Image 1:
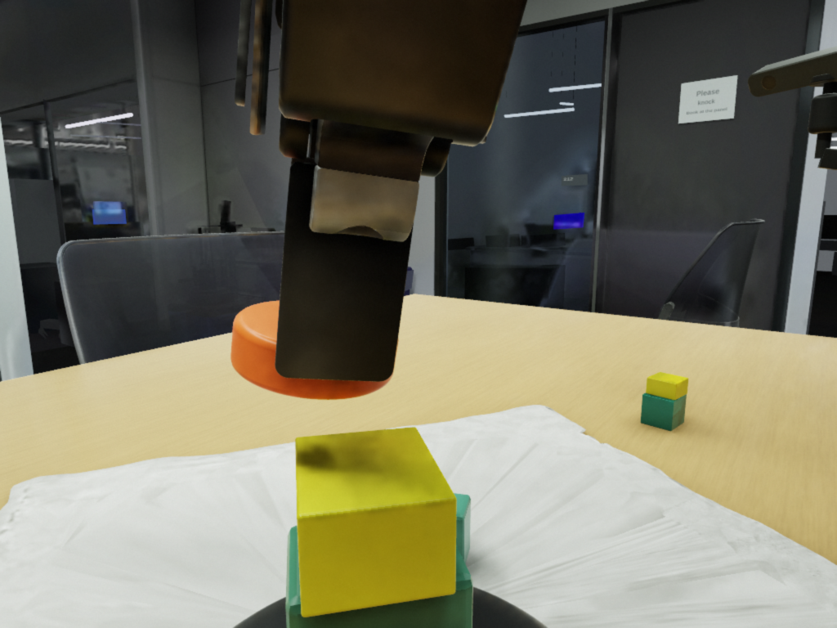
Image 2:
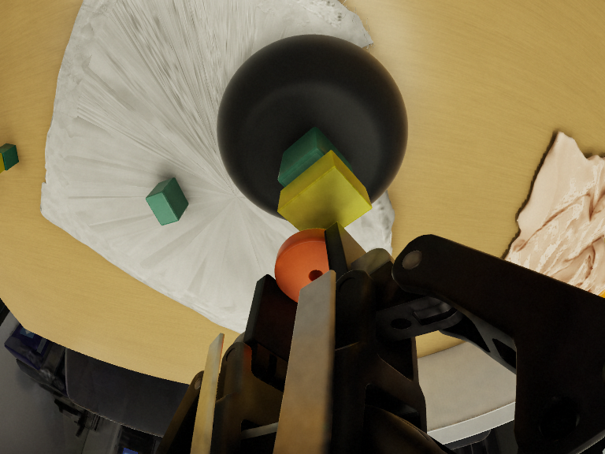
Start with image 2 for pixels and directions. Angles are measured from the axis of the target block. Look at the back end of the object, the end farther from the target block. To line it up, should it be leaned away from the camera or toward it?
Away
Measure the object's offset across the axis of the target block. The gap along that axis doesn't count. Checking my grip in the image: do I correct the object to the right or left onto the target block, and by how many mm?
Right, 6 mm
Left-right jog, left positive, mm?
-6 mm
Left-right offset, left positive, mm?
6 mm
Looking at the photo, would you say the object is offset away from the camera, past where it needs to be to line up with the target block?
Yes
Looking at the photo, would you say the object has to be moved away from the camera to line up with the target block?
No
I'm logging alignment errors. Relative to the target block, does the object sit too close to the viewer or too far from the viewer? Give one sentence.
It sits too far from the viewer.
